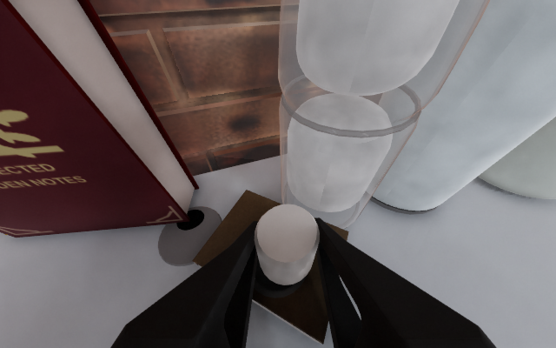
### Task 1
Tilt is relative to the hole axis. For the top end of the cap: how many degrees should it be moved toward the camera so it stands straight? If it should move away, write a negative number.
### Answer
+4°

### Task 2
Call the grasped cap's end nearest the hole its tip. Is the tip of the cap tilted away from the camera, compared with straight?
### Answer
No

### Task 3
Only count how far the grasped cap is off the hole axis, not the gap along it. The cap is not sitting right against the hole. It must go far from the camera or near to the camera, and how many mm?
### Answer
Near to the camera, by 1.6 mm.

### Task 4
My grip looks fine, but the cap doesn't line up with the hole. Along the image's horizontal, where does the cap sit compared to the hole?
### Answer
To the right of it.
